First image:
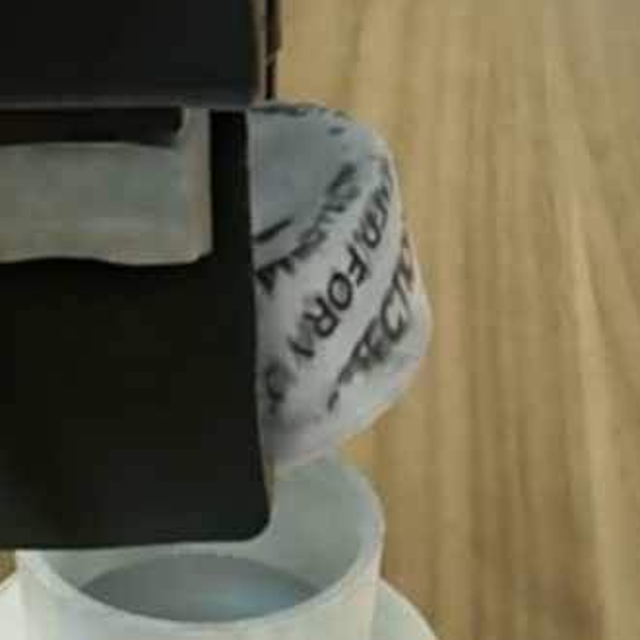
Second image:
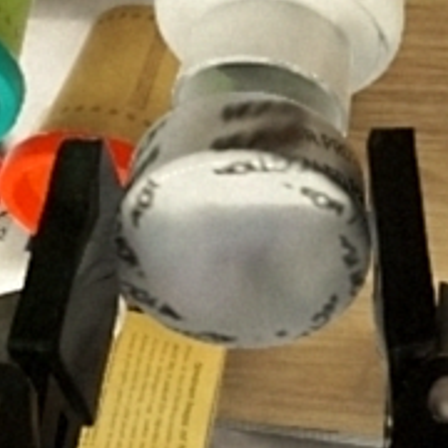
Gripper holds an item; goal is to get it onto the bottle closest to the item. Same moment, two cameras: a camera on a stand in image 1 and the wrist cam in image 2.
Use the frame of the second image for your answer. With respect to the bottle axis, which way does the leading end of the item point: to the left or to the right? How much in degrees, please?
3° left
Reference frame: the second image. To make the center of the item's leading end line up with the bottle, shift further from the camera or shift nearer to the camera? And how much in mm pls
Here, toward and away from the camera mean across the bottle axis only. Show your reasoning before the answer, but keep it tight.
The second image: leading end at (246,182), bottle at (259,114)
The first image: leading end at (211,390), bottle at (202,515)
Let g be the gap along the axis, d the offset away from the second image's camera, and s the offset to the right in the second image
s ≈ 0.1 mm
In the second image it looks 11.3 mm out along the axis: 0.82 g + 0.57 d = 11.3
In the first image it looks 0.6 mm across the axis (right is positive): 0.97 d + 0.24 s = 0.6
Solving: g = 13.4 mm, d = 0.6 mm
Answer: 0.6 mm nearer
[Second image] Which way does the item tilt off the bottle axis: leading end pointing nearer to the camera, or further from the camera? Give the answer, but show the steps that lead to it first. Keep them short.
If it were straight, the item would be seen about 59° from end-on
It's seen about 40° from end-on
Its back end leans 59 - 40 = 19° nearer to the camera, so its leading end points further from the camera
Answer: further
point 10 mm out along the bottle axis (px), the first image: (203,422)
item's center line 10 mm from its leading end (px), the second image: (242,224)
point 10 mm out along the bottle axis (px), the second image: (250,163)
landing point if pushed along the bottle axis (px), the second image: (259,116)
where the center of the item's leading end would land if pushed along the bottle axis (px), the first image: (209,516)
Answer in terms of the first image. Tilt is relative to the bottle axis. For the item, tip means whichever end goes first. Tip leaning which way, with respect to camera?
Toward the camera.
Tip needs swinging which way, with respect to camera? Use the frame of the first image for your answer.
Away from the camera.
